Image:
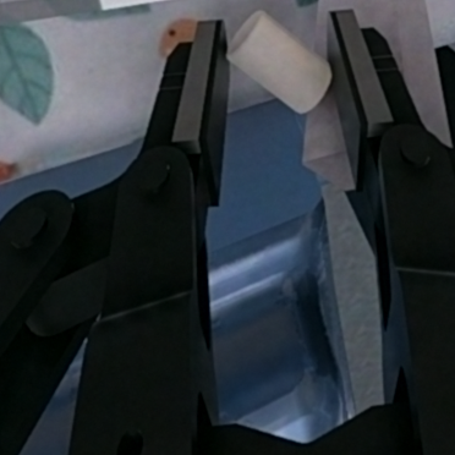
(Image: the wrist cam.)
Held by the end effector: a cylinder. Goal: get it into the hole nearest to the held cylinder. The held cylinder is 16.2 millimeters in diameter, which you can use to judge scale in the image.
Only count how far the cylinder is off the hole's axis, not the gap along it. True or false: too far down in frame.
True
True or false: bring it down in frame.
False
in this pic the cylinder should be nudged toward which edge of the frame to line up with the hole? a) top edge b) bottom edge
a
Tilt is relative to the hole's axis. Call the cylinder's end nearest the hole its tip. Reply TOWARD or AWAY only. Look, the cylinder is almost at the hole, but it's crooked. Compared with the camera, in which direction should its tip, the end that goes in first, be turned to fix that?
AWAY
